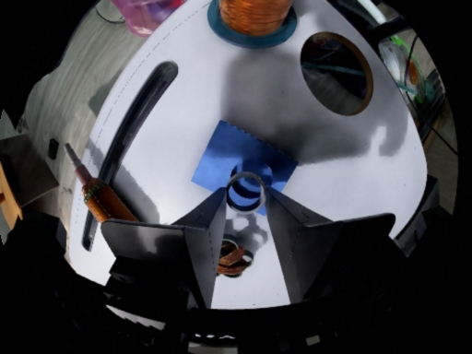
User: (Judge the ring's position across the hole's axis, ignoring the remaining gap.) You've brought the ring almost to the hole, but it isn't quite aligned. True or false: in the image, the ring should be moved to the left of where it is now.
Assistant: False
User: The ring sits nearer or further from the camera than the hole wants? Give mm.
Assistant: Further, 4.5 mm.
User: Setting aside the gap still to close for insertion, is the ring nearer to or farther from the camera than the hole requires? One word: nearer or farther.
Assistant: farther
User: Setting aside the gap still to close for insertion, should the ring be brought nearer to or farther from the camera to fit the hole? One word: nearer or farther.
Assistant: nearer
